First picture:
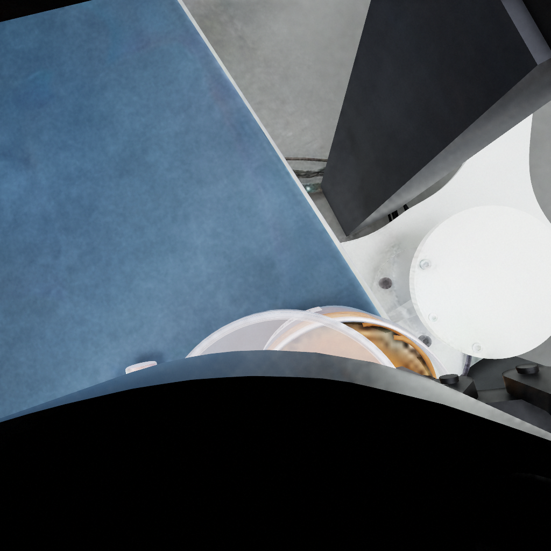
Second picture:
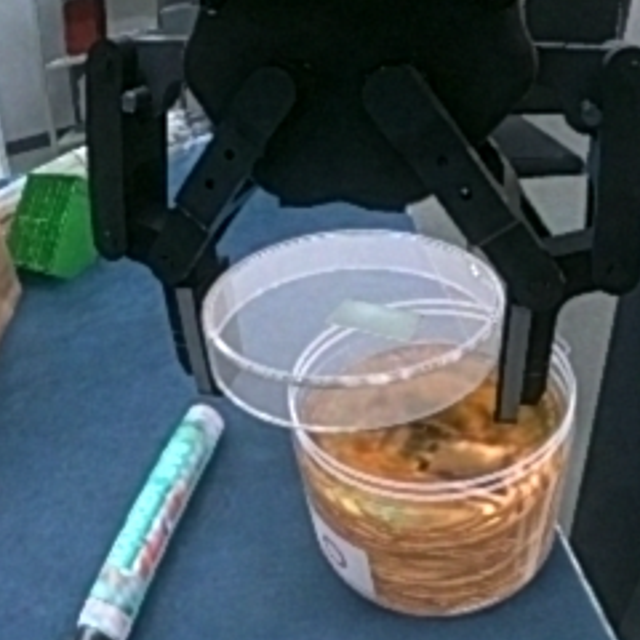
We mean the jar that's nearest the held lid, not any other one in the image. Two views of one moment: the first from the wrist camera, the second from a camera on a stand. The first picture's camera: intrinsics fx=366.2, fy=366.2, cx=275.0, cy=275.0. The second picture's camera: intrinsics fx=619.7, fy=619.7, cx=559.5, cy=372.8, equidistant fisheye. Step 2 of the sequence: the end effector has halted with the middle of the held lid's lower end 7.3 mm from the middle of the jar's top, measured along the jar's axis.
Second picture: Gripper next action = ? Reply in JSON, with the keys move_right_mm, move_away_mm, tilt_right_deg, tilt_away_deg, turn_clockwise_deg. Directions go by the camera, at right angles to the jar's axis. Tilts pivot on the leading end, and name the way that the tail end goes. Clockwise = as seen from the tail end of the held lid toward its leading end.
{"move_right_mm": 20.9, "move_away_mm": -11.7, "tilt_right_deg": -2, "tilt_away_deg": -2, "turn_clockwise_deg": 0}
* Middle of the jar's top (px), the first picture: (353, 428)
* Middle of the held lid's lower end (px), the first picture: (286, 430)
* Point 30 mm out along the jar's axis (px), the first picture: (370, 471)
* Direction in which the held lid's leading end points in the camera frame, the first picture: [0.04, 0.08, 1.00]
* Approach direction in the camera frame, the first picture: [0.05, 0.02, 1.00]
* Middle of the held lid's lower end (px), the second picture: (354, 335)
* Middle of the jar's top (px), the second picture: (431, 376)
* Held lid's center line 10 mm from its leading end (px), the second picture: (352, 304)
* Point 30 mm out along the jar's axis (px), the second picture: (430, 281)
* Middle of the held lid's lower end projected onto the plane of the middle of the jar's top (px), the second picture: (356, 355)
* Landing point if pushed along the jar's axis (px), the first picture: (286, 422)
